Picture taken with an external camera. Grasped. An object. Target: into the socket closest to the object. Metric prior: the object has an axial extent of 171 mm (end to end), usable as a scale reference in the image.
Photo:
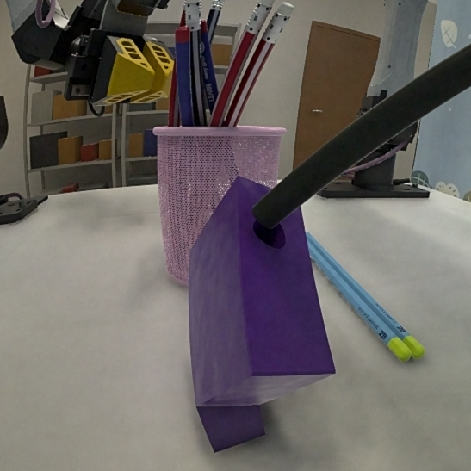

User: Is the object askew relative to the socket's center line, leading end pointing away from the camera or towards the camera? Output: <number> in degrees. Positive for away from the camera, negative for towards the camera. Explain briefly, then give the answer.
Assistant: If it were straight, the object would be seen about 50° from end-on
It's seen about 55° from end-on
Its back end leans 55 - 50 = 5° away from the camera, so its leading end points towards the camera
So: -5

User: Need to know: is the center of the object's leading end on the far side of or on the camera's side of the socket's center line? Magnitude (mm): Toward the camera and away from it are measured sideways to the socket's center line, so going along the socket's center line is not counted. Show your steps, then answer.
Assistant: Leading end at (264, 215), socket at (270, 231)
Gap along the axis ≈ 4.9 mm
Pushed straight in, it lands at (254, 227)
Its miss has a component of 7.5 px towards the camera
Scale that way ≈ 2.64 px/mm
Offset = 7.5 / 2.64 = 2.8 mm
So: Camera's side, 2.8 mm

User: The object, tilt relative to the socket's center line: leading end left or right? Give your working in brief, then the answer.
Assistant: Leading end at (264, 215)
30 mm back along its center line: (361, 137)
If it were straight, that would be at (347, 126)
The difference has a component of 17.3 px right
At about 4.99 px/mm, that's 17.3 / 4.99 = 3.5 mm
Its back end leans asin(3.5 / 30) = 7° that way, so its leading end points left
So: Left

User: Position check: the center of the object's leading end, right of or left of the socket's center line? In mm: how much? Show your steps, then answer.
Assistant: Leading end at (264, 215), socket at (270, 231)
Gap along the axis ≈ 4.9 mm
Pushed straight in, it lands at (254, 227)
Its miss has a component of 15.3 px left
Scale that way ≈ 3.92 px/mm
Offset = 15.3 / 3.92 = 3.9 mm
So: Left, 3.9 mm

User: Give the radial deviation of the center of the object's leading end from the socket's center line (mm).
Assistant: 4.8 mm
